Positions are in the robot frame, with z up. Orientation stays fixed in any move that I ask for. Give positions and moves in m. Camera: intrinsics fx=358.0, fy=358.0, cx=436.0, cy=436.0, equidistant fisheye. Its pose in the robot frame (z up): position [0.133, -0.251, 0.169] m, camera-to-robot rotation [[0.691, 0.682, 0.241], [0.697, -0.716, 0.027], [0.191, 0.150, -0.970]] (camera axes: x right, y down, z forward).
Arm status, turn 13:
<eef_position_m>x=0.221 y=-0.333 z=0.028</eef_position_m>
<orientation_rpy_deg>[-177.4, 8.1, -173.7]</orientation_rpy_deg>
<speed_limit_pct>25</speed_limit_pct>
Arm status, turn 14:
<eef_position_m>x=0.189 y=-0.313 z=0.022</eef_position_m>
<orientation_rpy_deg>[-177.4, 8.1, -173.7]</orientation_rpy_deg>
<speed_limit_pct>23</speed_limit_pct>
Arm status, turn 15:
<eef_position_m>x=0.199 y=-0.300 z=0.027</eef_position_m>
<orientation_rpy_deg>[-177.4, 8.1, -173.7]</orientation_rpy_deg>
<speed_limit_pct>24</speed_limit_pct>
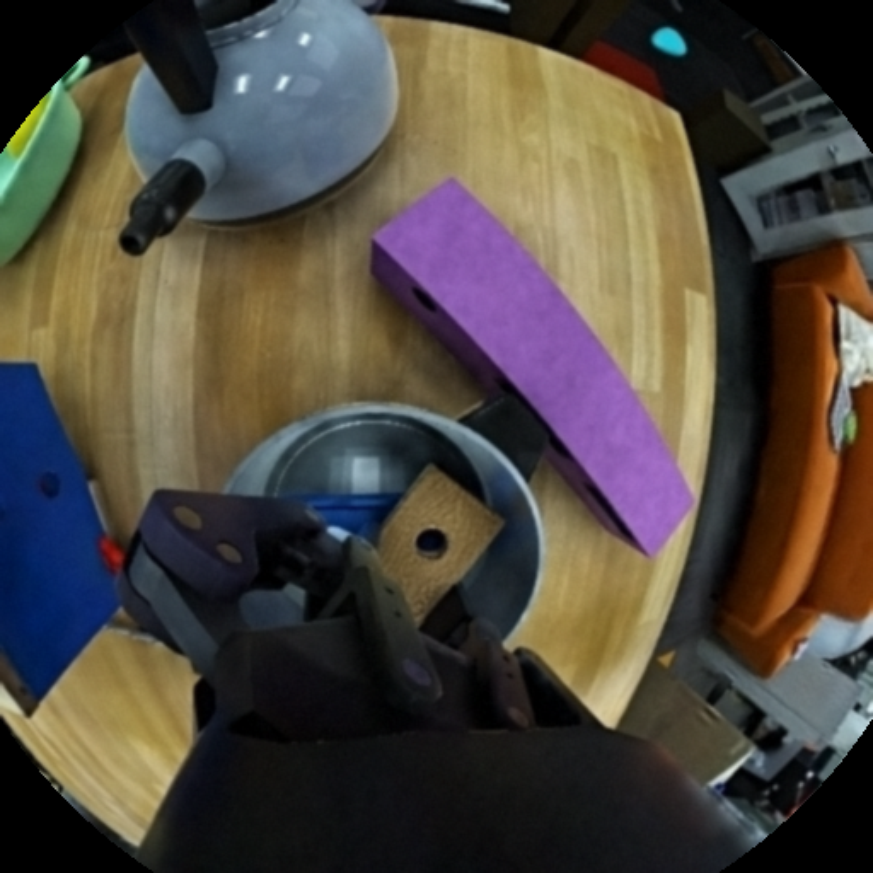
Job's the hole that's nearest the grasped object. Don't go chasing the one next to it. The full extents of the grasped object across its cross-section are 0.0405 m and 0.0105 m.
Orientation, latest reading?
[-177.4, 8.1, -173.7]

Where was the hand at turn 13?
x=0.221 y=-0.333 z=0.028

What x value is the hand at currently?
0.199 m
